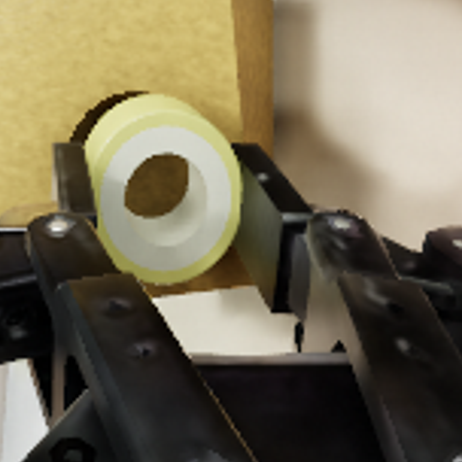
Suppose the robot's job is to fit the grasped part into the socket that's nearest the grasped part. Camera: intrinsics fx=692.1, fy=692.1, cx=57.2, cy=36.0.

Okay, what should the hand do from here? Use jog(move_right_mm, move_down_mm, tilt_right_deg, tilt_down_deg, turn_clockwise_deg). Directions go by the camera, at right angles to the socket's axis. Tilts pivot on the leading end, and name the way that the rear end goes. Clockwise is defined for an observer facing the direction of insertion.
jog(-2.4, 1.6, 1, -8, 0)
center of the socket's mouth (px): [137, 178]
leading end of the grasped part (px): [151, 175]
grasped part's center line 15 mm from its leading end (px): [164, 199]
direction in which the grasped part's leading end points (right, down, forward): [-0.06, -0.15, 0.99]
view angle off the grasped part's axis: 23 degrees
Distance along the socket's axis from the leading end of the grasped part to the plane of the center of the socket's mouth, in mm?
Hard to tell from this far: about 0 to 17 mm. A closer look would settle it.
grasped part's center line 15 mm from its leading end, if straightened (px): [165, 190]
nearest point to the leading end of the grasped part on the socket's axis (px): [141, 182]
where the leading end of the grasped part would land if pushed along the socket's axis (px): [147, 171]
